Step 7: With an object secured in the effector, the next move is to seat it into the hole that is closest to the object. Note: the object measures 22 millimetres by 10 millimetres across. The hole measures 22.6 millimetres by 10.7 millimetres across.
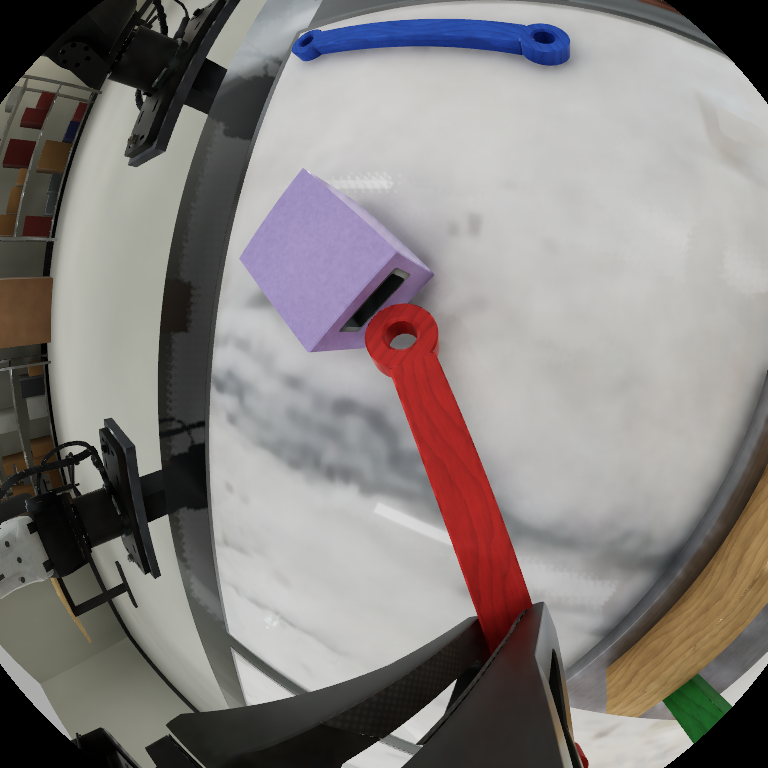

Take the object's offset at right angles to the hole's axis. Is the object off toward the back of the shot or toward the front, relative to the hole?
Toward the back
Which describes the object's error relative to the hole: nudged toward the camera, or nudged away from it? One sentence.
It's nudged away from the camera.
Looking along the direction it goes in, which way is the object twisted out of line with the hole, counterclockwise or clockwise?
It's twisted 27° clockwise out of line.
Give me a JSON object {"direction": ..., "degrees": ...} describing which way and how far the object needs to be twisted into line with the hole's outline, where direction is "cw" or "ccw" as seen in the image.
{"direction": "ccw", "degrees": 27}
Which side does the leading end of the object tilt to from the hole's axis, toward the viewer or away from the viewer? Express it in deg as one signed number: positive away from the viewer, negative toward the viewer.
16
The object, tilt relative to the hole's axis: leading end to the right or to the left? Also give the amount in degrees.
16 degrees right
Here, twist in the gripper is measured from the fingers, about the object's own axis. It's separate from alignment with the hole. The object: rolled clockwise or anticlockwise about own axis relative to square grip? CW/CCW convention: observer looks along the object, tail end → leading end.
clockwise
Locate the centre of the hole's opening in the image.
[375, 302]
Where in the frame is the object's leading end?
[391, 313]
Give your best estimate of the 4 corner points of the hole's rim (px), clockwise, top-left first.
[392, 273], [405, 279], [360, 327], [344, 326]
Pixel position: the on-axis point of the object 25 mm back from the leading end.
[419, 380]
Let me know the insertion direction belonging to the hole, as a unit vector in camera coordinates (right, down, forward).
[-0.63, -0.76, 0.19]
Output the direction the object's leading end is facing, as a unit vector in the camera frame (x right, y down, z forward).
[-0.31, -0.87, 0.38]
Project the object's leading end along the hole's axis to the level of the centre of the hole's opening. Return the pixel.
[381, 302]
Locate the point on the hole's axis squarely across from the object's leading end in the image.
[385, 313]
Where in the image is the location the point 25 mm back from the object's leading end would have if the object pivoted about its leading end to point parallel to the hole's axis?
[442, 371]
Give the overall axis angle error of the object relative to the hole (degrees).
22
